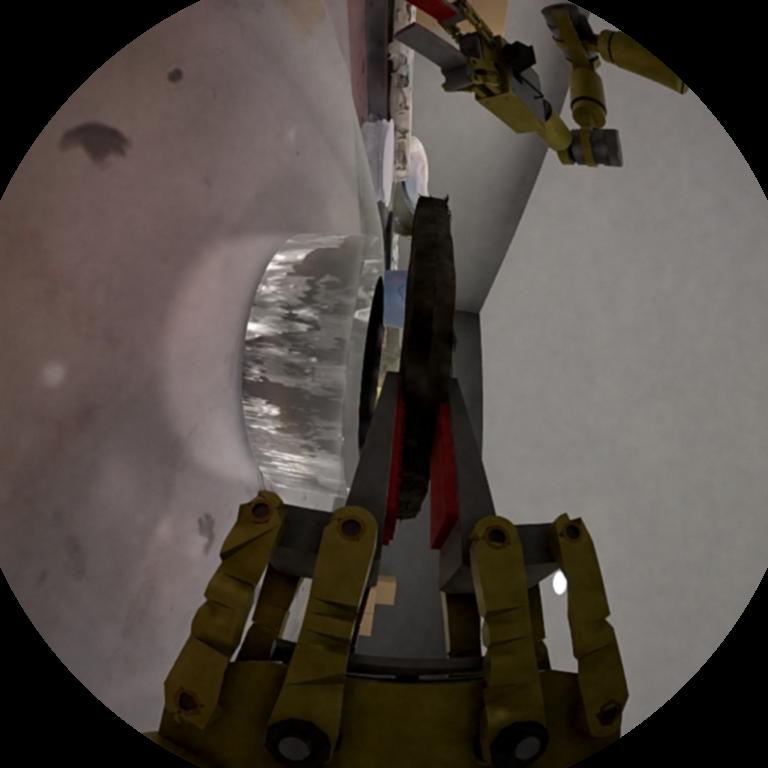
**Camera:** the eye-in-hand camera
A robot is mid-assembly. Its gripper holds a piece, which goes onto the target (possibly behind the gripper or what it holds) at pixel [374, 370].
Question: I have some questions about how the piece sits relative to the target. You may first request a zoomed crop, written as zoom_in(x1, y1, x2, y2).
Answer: zoom_in(200, 170, 640, 610)
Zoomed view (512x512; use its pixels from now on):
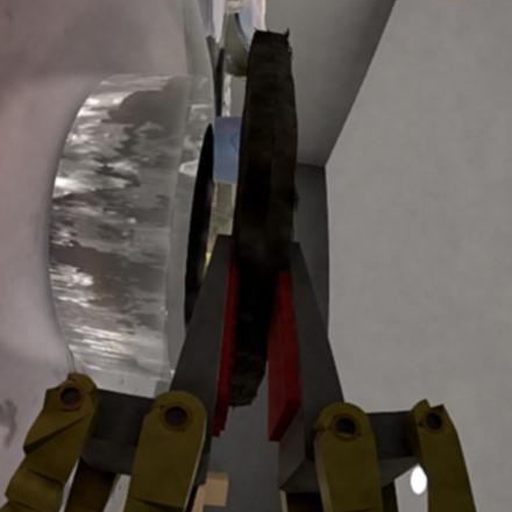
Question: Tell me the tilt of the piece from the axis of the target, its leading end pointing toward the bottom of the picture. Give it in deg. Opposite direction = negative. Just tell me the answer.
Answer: 0
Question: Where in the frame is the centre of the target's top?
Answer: (202, 233)
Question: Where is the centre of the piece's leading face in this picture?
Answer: (231, 223)
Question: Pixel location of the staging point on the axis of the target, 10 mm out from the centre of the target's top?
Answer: (218, 235)
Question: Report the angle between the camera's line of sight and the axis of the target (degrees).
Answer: 85 degrees
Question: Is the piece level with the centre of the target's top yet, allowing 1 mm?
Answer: no
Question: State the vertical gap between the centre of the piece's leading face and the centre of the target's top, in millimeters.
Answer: 17.4 mm
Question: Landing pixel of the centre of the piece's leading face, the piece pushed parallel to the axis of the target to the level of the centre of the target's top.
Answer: (201, 220)
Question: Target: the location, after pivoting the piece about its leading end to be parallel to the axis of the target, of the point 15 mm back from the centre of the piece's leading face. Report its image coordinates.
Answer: (257, 226)
